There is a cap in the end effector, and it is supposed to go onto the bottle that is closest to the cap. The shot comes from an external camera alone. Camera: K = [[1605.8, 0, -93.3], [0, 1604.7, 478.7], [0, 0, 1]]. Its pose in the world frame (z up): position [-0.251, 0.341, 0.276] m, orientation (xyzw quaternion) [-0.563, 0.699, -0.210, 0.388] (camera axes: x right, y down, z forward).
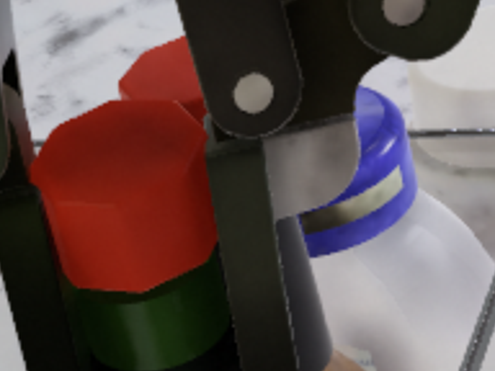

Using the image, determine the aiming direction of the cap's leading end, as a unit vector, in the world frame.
[0.11, 0.00, -0.99]
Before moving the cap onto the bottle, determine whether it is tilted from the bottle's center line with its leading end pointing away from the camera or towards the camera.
Away
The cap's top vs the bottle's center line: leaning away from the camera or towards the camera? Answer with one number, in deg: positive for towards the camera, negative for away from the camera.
6
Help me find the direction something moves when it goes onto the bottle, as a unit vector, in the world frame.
[0.00, 0.00, -1.00]
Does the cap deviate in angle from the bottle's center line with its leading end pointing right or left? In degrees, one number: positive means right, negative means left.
0
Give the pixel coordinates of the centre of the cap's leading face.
(138, 233)
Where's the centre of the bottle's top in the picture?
(140, 260)
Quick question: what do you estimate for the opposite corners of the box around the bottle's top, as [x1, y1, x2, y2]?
[70, 218, 212, 304]
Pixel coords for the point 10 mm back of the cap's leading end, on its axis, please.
(123, 176)
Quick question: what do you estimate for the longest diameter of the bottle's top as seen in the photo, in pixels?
147
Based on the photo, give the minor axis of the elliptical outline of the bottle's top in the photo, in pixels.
79
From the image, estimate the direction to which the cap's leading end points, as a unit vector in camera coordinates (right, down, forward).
[0.30, 0.66, 0.69]
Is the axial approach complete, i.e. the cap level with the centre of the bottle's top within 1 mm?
No
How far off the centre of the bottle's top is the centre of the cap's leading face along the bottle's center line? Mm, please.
4.4 mm
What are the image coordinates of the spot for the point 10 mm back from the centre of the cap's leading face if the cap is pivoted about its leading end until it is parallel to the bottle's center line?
(121, 171)
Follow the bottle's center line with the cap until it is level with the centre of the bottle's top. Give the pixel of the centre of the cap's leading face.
(145, 259)
